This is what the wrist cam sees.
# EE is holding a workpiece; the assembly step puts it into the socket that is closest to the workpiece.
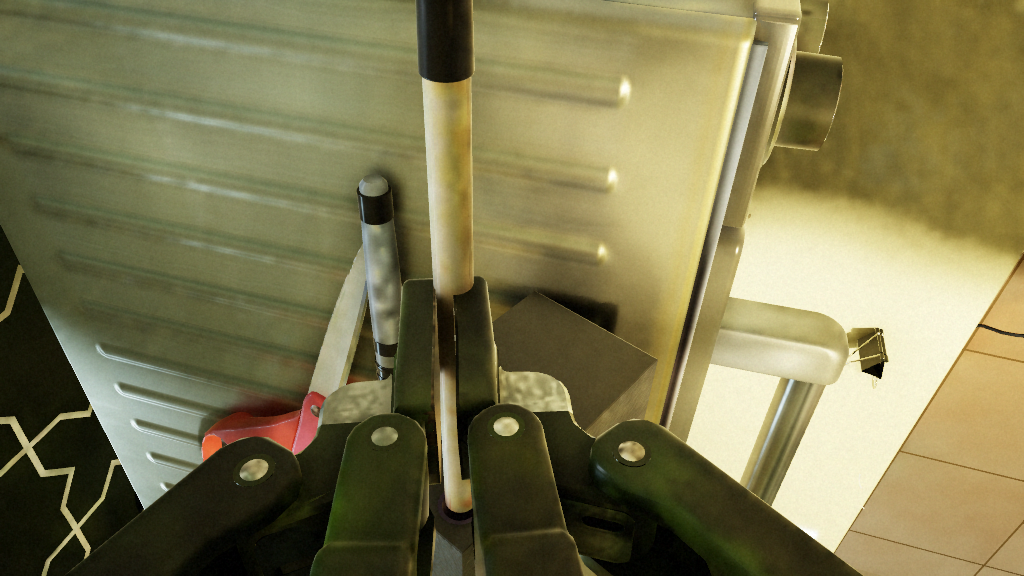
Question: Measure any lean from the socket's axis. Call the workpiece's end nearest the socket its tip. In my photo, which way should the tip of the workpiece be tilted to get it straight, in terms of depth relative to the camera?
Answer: Away from the camera
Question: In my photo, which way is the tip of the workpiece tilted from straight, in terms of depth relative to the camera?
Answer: Toward the camera
